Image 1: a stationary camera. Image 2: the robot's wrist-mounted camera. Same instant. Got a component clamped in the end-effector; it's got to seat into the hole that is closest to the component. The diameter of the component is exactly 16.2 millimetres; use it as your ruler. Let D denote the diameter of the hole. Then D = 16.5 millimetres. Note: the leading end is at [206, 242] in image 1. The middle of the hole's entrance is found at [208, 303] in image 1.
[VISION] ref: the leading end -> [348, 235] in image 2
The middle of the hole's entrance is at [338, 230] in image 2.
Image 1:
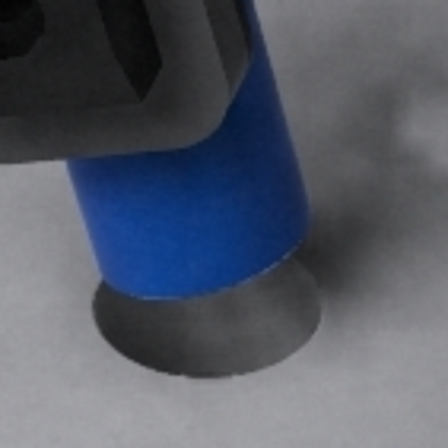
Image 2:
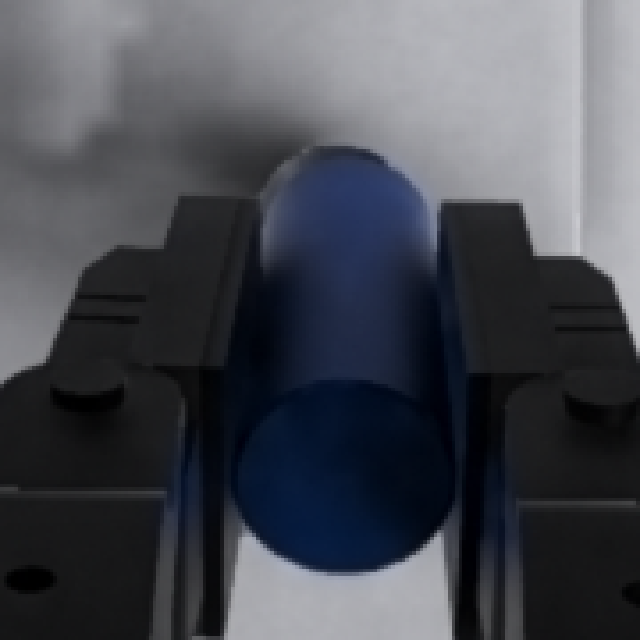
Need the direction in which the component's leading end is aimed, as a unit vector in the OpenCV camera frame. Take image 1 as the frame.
[0.23, 0.88, 0.41]
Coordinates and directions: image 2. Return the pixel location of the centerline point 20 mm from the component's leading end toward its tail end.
[347, 319]
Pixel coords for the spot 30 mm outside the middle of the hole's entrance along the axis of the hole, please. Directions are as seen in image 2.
[358, 261]
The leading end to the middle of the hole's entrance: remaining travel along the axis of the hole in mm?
6.2 mm
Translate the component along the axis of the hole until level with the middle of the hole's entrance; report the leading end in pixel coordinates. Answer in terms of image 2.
[345, 229]
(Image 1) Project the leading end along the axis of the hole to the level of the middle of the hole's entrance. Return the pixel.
[206, 309]
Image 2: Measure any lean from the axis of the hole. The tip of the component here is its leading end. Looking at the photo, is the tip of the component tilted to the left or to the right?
To the right.
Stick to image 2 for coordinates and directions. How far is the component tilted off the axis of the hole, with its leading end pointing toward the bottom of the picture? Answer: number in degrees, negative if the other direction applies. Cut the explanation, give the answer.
-16
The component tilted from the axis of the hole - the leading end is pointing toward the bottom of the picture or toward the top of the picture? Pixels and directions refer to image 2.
up
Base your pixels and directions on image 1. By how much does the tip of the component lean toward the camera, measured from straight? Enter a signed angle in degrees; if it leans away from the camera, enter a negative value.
8°
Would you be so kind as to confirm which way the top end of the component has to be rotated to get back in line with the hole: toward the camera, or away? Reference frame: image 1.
Toward
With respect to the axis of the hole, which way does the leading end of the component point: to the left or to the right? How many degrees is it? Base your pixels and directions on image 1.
15° right
